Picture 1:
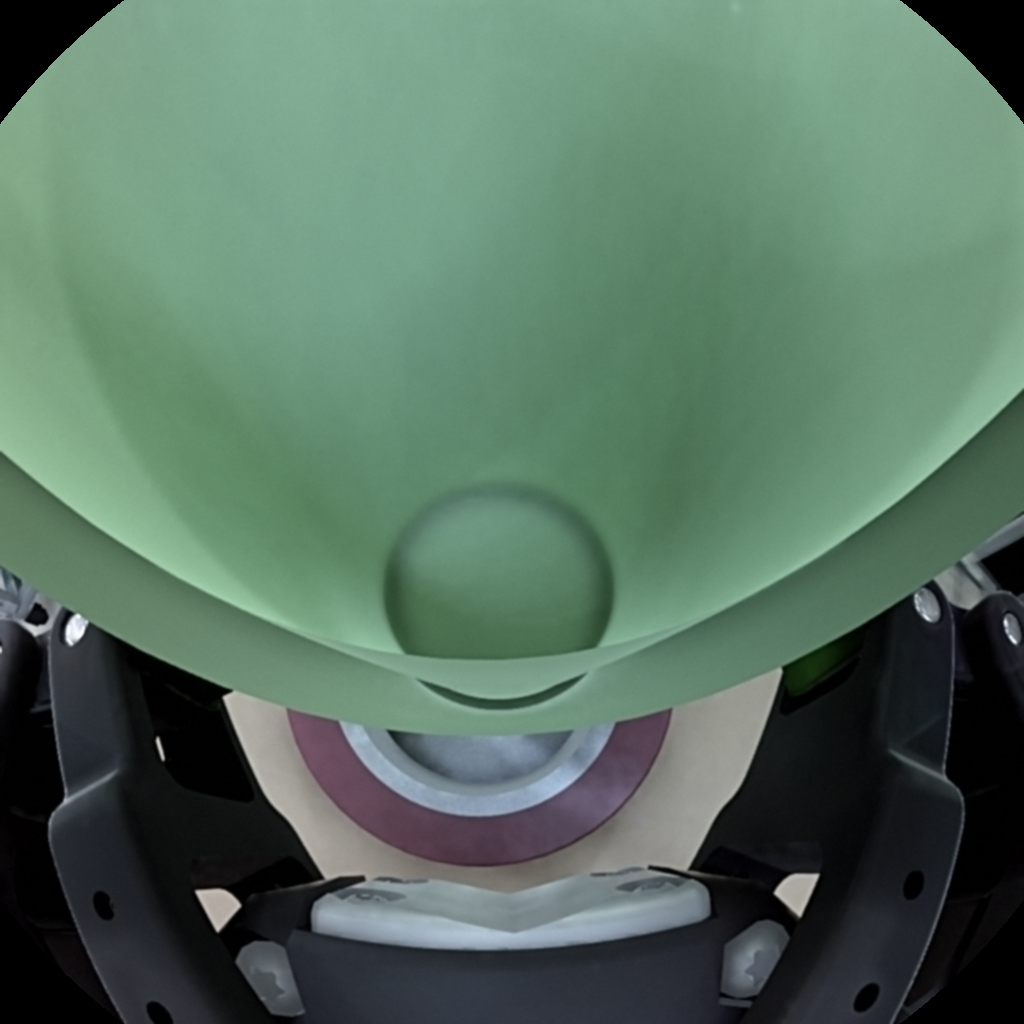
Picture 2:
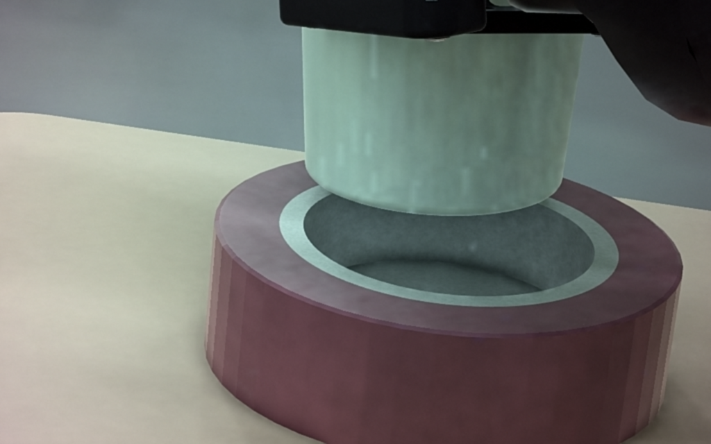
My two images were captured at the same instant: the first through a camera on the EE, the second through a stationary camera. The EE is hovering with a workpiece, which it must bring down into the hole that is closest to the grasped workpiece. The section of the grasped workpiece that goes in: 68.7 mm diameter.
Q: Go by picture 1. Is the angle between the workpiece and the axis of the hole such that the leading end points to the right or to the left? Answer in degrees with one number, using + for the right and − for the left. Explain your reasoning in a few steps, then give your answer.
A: Leading end at [498, 590]
50 mm back along its center line: [495, 497]
If it were straight, that would be at [497, 515]
The difference has a component of 2.6 px to the left
At about 5.81 px/mm, that's 2.6 / 5.81 = 0.4 mm
Its rear end leans asin(0.4 / 50) = 0° that way
So: 0
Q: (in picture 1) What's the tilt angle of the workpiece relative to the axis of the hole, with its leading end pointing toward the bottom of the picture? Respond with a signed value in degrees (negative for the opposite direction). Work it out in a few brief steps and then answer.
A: Leading end at [498, 590]
50 mm back along its center line: [495, 497]
If it were straight, that would be at [497, 515]
The difference has a component of 18.6 px toward the top of the picture
At about 5.24 px/mm, that's 18.6 / 5.24 = 3.5 mm
Its rear end leans asin(3.5 / 50) = 4° that way, so its leading end points toward the bottom of the picture
So: 4
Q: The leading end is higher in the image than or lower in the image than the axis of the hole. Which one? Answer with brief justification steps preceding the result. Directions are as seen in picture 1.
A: Leading end at [498, 590], hole at [474, 668]
Gap along the axis ≈ 6.9 mm
Pushed straight in, it lands at [498, 596]
Its miss has a component of 72.2 px toward the top of the picture
Scale that way ≈ 3.43 px/mm
Offset = 72.2 / 3.43 = 21.0 mm
So: higher
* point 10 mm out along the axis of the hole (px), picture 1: [472, 665]
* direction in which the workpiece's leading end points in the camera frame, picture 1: [-0.02, 0.49, 0.87]
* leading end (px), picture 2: [433, 177]
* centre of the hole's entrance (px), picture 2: [449, 235]
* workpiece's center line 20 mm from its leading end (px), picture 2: [437, 102]
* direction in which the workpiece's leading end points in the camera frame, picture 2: [-0.05, 0.94, 0.32]
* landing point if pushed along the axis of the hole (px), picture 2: [430, 202]
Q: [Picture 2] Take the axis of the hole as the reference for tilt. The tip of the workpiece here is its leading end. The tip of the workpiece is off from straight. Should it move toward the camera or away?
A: away
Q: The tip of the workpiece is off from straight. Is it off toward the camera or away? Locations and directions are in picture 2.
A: toward
